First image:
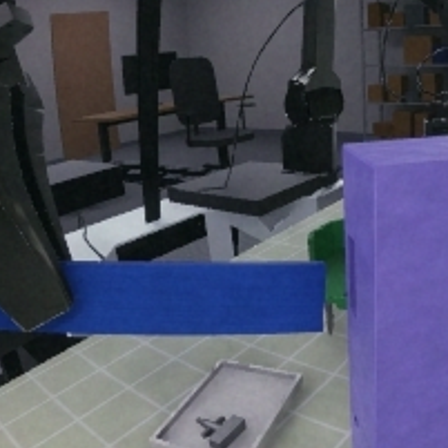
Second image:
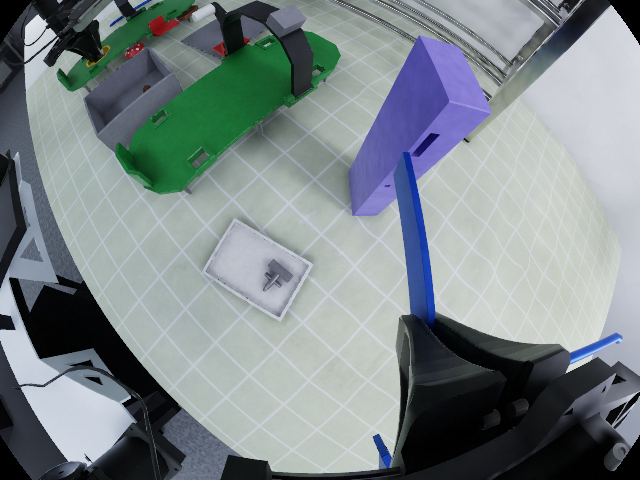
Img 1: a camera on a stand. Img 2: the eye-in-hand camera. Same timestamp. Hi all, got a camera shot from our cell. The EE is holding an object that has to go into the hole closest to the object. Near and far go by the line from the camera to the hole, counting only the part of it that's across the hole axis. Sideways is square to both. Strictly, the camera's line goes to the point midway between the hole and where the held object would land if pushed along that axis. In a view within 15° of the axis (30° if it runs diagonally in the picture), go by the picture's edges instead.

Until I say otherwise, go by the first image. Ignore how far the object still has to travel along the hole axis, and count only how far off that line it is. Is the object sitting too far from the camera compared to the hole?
Yes
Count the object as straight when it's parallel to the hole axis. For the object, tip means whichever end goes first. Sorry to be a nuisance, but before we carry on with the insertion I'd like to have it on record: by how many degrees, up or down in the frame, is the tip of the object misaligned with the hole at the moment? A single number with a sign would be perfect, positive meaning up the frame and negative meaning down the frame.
-7°
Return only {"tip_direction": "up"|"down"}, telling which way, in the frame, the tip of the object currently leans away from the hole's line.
{"tip_direction": "down"}
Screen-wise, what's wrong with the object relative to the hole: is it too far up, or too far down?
It's too far down on the screen.
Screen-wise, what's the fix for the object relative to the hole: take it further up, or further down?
Take it further up on the screen.
